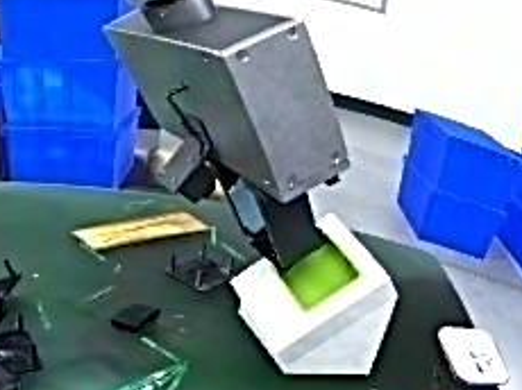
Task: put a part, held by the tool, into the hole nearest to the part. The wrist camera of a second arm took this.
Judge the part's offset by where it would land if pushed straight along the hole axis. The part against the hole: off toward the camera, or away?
away
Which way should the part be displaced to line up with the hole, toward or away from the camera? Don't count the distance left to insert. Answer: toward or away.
toward
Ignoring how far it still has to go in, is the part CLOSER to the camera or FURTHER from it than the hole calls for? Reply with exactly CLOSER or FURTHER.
FURTHER
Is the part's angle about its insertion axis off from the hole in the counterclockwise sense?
Yes.
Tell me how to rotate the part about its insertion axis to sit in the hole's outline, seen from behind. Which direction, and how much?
Clockwise, 9.4 degrees
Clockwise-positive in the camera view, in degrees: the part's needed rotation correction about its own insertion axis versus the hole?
9.4°
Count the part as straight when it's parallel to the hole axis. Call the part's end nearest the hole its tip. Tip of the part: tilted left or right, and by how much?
Right by 5.7°
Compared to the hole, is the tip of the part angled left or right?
Right.
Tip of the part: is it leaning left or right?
Right.
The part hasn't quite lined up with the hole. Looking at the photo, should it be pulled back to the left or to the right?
It should be pulled back to the right.
